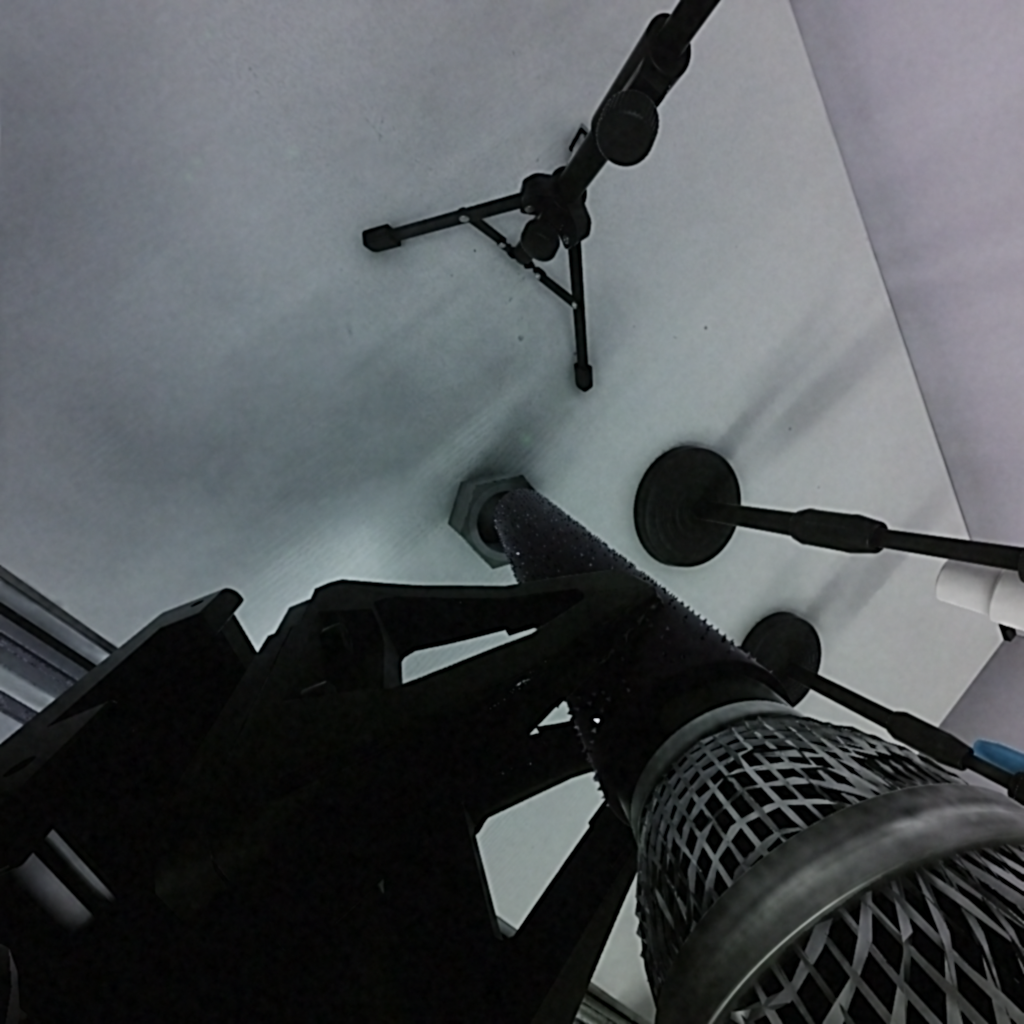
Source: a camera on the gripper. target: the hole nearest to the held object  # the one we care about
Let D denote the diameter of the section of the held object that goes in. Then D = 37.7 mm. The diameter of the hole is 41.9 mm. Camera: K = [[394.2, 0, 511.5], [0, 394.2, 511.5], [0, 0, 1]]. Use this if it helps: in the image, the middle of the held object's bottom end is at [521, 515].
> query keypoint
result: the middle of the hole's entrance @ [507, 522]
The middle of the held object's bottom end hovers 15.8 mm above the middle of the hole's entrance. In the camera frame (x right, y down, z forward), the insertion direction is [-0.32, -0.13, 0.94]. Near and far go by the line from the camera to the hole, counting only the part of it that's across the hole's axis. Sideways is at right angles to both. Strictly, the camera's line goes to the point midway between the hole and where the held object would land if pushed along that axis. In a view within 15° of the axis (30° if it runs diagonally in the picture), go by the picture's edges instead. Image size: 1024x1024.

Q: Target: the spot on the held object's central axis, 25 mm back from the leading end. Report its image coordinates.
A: [530, 526]

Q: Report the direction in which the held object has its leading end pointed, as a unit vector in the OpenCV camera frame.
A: [-0.16, -0.24, 0.96]

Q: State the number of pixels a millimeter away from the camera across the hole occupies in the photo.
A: 1.4

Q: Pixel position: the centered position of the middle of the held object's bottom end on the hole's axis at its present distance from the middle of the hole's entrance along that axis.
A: [515, 526]

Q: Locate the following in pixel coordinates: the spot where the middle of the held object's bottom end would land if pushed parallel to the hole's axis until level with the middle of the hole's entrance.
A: [513, 512]

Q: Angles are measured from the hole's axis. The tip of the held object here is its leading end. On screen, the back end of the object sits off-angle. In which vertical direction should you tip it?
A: Up

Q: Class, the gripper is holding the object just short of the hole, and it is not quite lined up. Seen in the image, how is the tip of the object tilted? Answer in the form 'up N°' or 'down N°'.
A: up 10°

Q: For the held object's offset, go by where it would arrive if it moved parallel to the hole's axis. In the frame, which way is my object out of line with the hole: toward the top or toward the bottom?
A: top

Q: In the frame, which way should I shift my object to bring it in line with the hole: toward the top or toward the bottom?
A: bottom

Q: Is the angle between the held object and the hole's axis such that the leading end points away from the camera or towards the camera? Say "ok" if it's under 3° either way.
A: away

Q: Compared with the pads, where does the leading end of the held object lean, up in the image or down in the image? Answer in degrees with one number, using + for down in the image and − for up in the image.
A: 0
